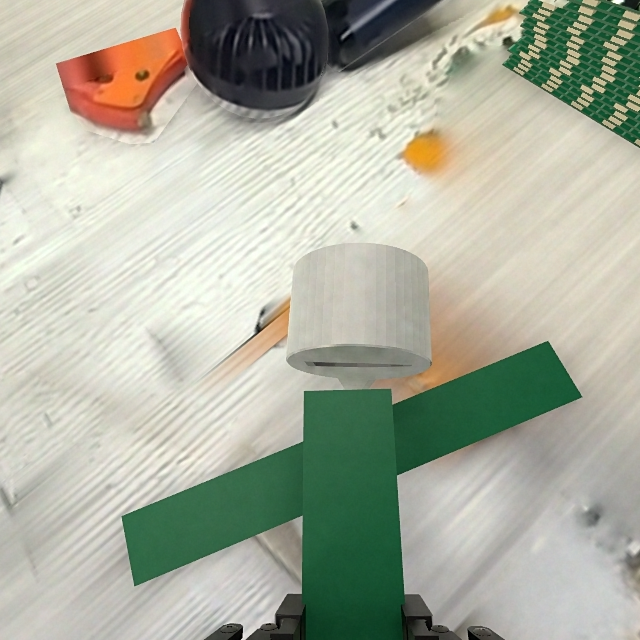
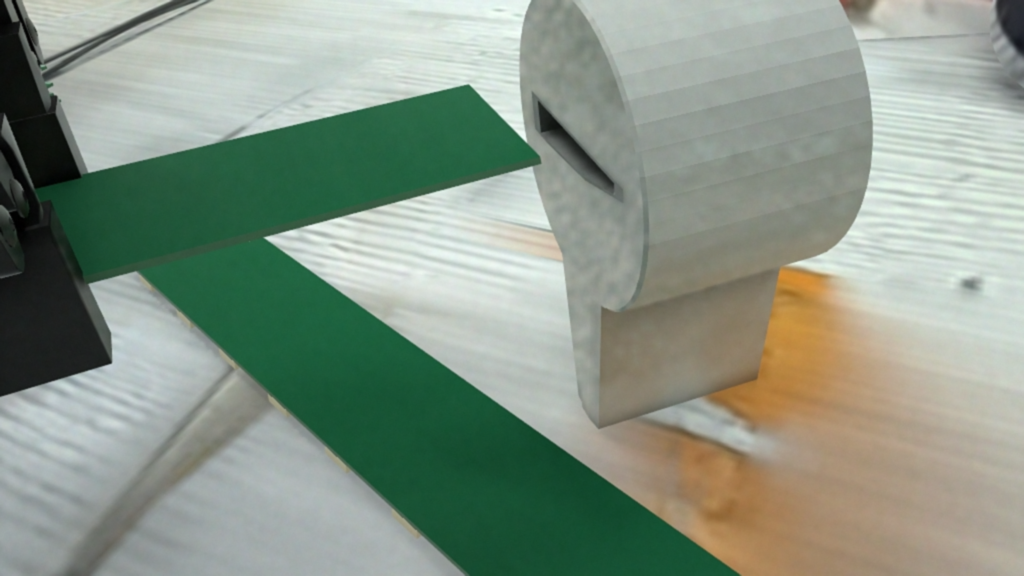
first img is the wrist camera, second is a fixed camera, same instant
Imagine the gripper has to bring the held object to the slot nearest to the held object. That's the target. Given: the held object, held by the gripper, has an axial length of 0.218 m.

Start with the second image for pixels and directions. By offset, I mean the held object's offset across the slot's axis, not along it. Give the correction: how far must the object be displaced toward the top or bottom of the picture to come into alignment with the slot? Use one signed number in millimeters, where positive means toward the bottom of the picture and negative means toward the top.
+7.1 mm

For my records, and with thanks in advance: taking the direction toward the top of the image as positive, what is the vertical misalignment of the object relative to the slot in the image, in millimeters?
+7.1 mm

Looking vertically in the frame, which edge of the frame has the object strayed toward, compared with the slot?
The top edge

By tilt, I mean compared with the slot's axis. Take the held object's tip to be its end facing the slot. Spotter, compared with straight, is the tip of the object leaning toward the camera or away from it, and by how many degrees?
Away from the camera, 3°

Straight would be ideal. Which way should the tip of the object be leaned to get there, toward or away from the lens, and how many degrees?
Toward the lens, 3°
